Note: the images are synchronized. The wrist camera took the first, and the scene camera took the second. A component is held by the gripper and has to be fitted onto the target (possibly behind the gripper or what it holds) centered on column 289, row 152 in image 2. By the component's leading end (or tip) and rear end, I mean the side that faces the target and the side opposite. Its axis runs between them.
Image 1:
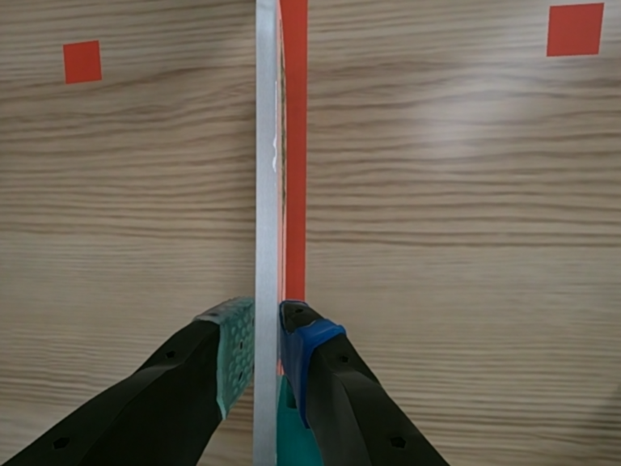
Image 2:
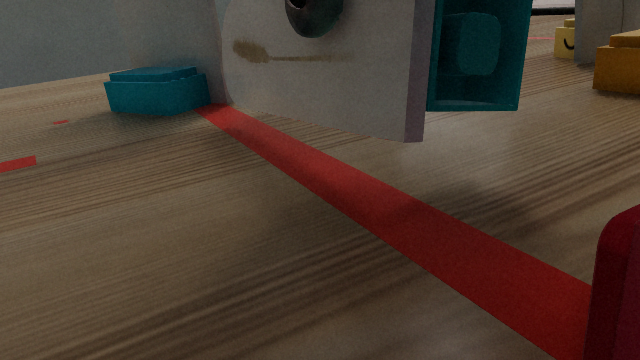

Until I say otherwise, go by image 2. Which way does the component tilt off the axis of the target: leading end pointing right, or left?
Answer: left
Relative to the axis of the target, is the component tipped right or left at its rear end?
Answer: right
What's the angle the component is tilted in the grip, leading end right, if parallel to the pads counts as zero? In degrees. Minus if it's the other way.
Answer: 0
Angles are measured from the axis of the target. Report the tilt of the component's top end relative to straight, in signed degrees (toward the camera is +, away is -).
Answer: -7°
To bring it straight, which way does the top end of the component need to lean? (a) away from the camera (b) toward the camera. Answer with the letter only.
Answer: b
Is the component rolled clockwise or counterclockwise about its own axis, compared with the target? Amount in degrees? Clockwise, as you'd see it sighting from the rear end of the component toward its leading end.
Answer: counterclockwise, 1°
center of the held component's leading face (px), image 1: (278,226)
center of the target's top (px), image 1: (283,227)
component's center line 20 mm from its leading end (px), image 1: (275,222)
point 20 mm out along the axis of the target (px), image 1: (271,227)
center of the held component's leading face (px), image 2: (286,118)
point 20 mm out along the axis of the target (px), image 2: (282,101)
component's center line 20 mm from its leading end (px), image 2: (288,64)
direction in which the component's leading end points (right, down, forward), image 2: [-0.04, 0.97, 0.23]
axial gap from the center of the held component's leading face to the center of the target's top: 13 mm
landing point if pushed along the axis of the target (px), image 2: (291,152)
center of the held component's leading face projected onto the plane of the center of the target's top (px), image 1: (285,226)
